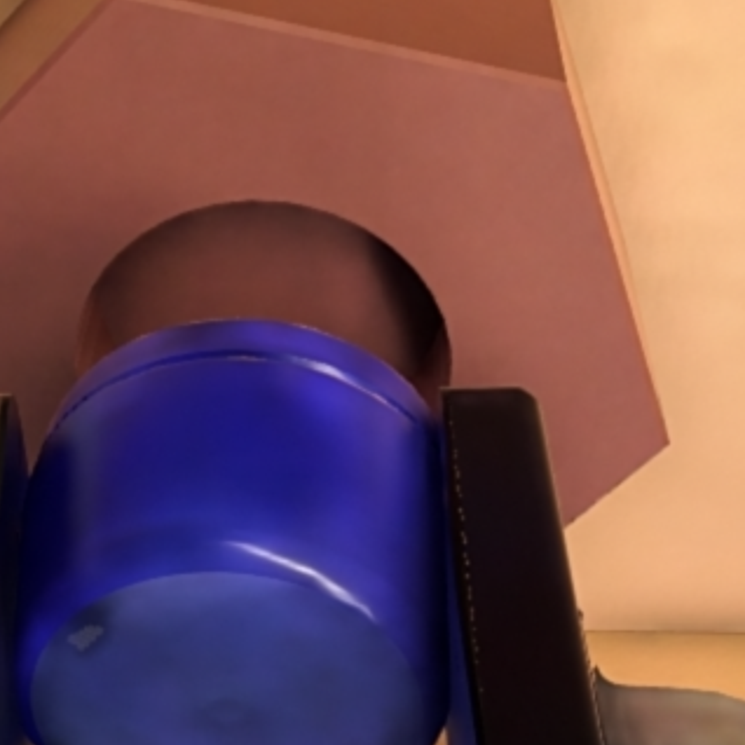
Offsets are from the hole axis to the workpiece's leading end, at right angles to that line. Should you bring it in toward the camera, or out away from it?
Out away from it
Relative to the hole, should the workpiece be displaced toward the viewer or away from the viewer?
Away from the viewer
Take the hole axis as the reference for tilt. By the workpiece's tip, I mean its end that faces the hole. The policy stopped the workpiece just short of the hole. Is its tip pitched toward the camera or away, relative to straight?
Its tip is pitched toward the camera.
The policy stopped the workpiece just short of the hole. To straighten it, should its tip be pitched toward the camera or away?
Its tip should be pitched away from the camera.
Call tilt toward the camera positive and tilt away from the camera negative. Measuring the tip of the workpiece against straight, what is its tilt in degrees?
+6.4°
